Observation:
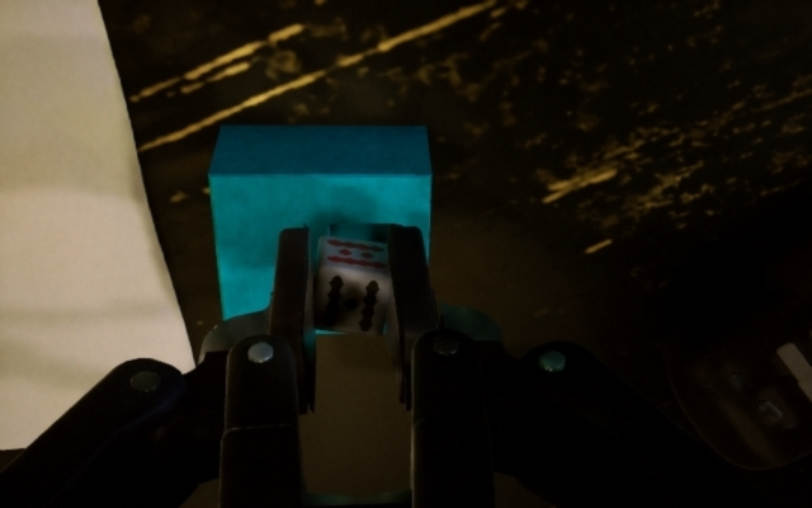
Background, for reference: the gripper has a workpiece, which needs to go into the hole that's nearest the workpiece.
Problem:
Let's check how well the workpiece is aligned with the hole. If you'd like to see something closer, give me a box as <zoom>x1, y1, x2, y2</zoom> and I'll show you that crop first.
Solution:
<zoom>240, 170, 430, 360</zoom>
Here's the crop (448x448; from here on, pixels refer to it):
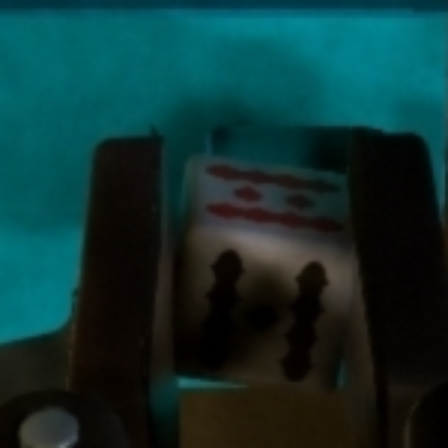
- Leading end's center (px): (259, 232)
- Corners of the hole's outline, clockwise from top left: (205, 127), (390, 127), (386, 276), (209, 276)
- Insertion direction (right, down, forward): [-0.04, -0.56, 0.83]
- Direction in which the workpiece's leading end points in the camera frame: [-0.06, -0.47, 0.88]
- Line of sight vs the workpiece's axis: 29°
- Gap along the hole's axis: 8.3 mm
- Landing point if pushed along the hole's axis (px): (260, 184)

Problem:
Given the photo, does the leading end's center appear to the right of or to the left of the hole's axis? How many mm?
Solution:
3.7 mm left

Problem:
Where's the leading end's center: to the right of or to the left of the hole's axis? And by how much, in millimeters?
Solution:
3.7 mm left

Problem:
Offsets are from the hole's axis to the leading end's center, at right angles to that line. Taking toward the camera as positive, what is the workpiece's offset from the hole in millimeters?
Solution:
2.2 mm

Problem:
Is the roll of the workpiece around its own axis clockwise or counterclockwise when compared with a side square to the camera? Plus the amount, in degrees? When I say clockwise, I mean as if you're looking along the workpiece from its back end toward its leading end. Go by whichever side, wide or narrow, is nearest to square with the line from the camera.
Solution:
10° clockwise

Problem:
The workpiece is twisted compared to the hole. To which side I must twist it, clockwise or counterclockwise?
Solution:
Counterclockwise

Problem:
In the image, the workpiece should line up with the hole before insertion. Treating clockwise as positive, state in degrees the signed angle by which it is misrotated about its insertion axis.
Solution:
+10°

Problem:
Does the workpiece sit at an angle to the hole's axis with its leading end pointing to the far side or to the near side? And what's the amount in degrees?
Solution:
6° to the far side

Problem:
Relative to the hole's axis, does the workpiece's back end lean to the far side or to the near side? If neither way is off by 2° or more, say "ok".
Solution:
Near side

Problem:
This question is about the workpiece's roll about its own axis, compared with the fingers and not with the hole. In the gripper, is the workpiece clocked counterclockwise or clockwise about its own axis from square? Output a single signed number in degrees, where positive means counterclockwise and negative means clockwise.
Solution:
-11
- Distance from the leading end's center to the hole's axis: 4.4 mm
